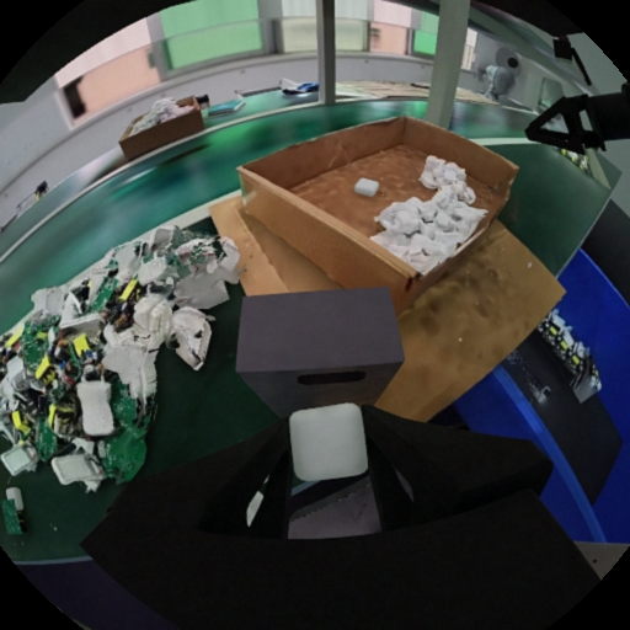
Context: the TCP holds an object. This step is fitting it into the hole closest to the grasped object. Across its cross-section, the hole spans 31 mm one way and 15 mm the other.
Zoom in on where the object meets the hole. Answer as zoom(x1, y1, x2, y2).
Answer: zoom(230, 360, 400, 530)
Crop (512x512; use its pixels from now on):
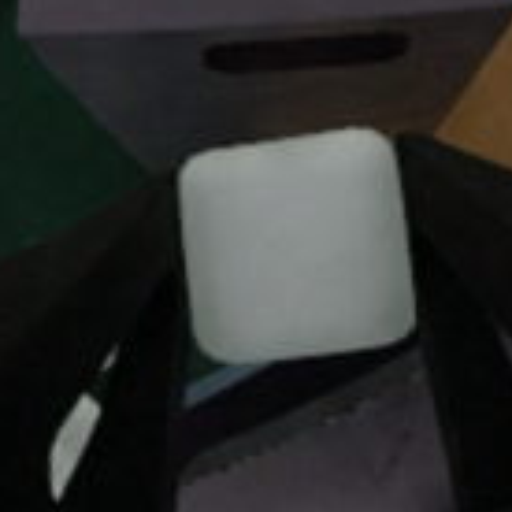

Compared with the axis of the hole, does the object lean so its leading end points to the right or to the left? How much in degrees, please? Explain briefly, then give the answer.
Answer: Leading end at [282, 142]
30 mm back along its center line: [311, 354]
If it were straight, that would be at [295, 356]
The difference has a component of 16.3 px to the right
At about 7.65 px/mm, that's 16.3 / 7.65 = 2.1 mm
Its back end leans asin(2.1 / 30) = 4° that way, so its leading end points to the left
Answer: left, 4°

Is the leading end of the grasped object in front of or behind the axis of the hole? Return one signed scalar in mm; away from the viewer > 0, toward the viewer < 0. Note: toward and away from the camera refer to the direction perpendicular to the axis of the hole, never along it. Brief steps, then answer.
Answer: Leading end at [282, 142], hole at [306, 54]
Gap along the axis ≈ 13.7 mm
Pushed straight in, it lands at [277, 50]
Its miss has a component of 6.2 px toward the viewer
Scale that way ≈ 2.13 px/mm
Offset = 6.2 / 2.13 = 2.9 mm
Answer: -2.9

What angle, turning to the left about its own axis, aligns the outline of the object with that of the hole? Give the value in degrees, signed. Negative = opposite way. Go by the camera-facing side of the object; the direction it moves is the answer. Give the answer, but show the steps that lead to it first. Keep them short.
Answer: Across its leading end, its midline runs from [190, 155] to [377, 125]
Matched to the hole, that would run from [187, 153] to [377, 128]
So it's rolled about 8° to the left
Answer: -8

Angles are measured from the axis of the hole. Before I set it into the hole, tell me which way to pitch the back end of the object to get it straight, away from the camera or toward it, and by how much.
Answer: Toward the camera by 3°

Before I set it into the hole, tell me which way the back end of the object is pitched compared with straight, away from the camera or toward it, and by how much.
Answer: Away from the camera by 3°
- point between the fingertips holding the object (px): [290, 192]
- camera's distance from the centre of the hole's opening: 12.1 cm
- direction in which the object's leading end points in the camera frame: [-0.12, -0.86, 0.49]
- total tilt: 5°
